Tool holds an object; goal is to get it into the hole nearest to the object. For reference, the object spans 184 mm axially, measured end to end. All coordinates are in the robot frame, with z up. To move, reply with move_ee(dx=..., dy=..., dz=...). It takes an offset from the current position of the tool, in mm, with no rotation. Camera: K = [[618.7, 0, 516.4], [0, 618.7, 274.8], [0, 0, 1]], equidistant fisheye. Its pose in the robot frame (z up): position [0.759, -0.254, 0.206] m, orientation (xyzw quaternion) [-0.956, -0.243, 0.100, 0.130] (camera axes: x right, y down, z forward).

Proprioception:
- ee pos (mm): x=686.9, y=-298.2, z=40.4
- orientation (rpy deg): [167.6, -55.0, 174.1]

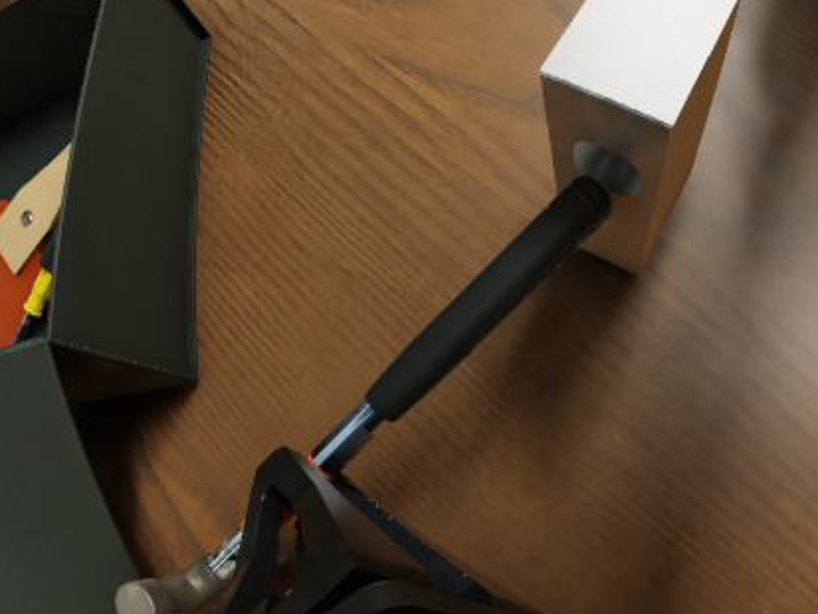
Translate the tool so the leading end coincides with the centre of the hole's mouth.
move_ee(dx=-0.1, dy=2.1, dz=6.0)
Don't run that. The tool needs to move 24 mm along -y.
move_ee(dx=0.0, dy=-24.0, dz=0.0)
